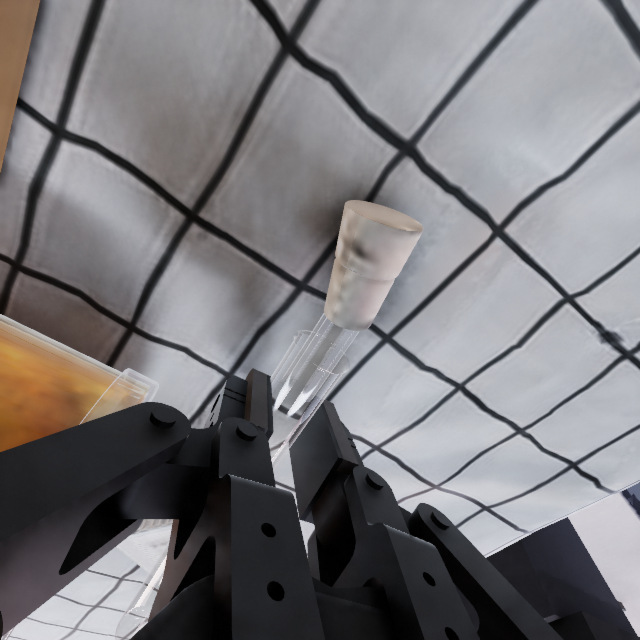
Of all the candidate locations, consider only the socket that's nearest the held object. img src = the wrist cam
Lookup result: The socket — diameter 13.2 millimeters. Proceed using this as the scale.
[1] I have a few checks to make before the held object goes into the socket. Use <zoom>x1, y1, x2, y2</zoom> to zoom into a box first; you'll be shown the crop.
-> <zoom>230, 250, 410, 430</zoom>
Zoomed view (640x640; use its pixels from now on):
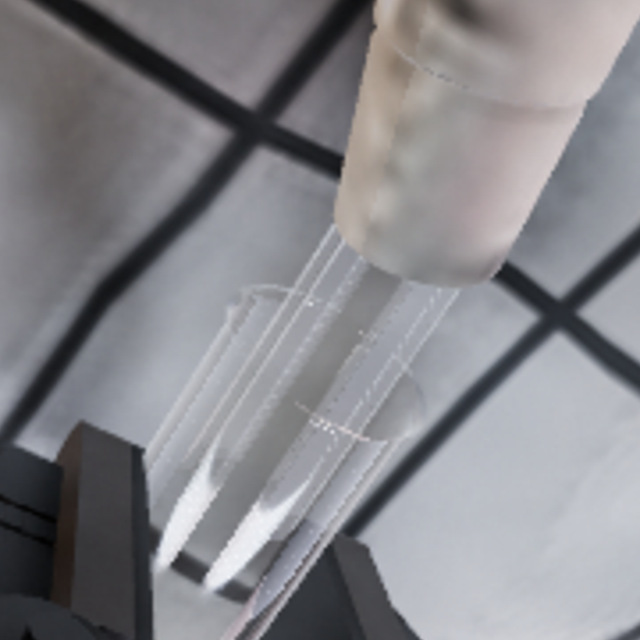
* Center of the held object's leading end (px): (401, 249)
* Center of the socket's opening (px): (416, 238)
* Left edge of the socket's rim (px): (341, 212)
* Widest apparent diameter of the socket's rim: 158 px
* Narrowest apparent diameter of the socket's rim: 74 px
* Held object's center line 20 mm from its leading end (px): (288, 419)
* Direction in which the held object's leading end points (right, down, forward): [0.50, -0.79, -0.36]
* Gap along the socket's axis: 2 mm
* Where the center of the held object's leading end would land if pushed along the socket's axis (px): (409, 227)
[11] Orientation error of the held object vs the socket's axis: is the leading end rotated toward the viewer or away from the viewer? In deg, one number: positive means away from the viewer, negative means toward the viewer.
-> 9.2
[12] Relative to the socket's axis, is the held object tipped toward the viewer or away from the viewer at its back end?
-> Toward
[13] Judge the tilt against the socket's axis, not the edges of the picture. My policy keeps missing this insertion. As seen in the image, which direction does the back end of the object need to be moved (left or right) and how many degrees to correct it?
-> Right, 13.1 degrees
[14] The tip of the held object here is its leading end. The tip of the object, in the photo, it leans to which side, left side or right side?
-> right
